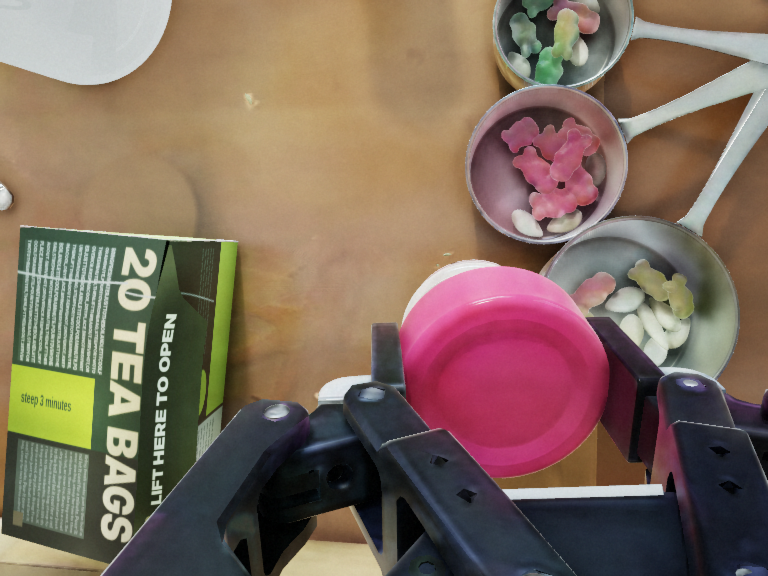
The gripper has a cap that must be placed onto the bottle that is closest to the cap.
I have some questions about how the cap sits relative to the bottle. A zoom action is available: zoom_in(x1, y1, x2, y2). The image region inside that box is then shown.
zoom_in(340, 190, 640, 490)
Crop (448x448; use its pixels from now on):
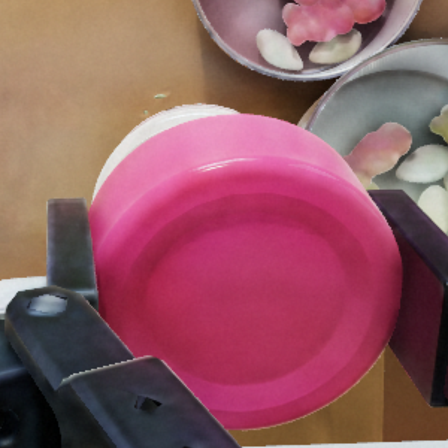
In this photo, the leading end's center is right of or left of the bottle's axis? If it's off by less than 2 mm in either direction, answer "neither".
right
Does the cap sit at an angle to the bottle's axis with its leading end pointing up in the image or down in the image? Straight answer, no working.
up
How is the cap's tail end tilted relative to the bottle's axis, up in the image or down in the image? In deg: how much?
down, 19°
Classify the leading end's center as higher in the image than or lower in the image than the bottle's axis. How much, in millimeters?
higher, 0.1 mm
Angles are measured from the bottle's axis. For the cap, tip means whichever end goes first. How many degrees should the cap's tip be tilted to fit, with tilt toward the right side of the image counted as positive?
8°
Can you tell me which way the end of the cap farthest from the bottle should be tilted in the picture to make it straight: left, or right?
Left
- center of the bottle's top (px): (200, 221)
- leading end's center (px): (225, 248)
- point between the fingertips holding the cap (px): (219, 236)
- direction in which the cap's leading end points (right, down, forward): [-0.01, -0.37, 0.93]
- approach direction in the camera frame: [0.13, -0.04, 0.99]
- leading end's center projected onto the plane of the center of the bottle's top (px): (218, 220)
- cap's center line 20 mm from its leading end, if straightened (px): (230, 268)
